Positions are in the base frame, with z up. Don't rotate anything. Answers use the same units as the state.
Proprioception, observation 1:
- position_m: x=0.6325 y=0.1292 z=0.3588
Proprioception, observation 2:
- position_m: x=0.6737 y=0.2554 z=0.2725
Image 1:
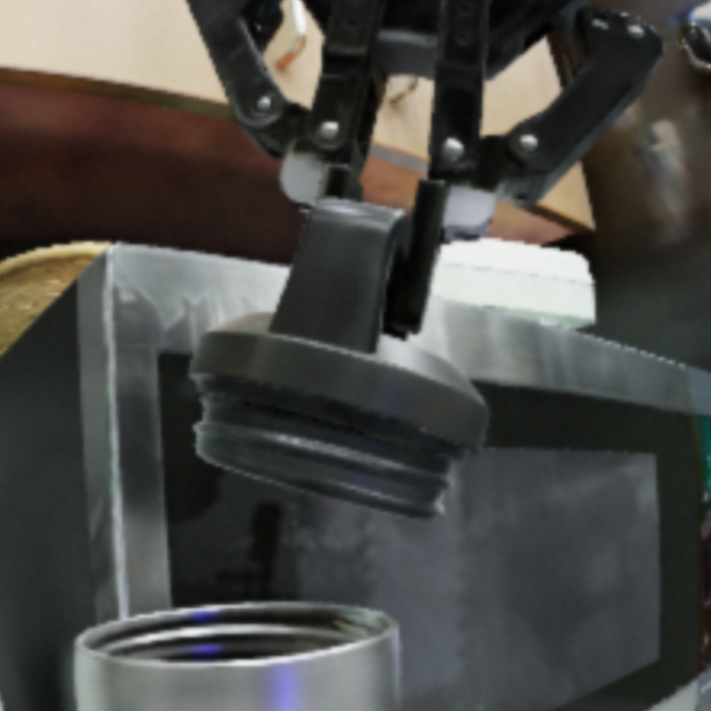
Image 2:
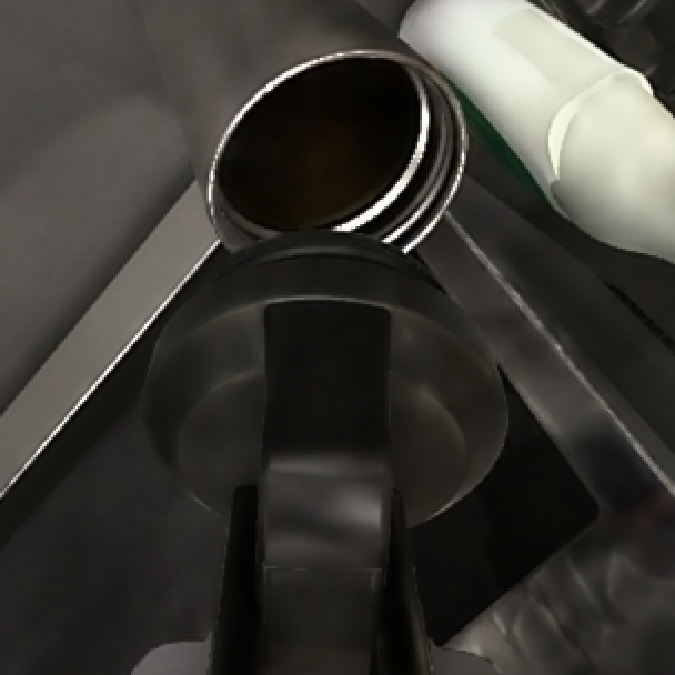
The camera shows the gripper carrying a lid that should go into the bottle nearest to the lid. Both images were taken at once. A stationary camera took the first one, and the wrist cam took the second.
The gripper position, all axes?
x=0.6737 y=0.2554 z=0.2725
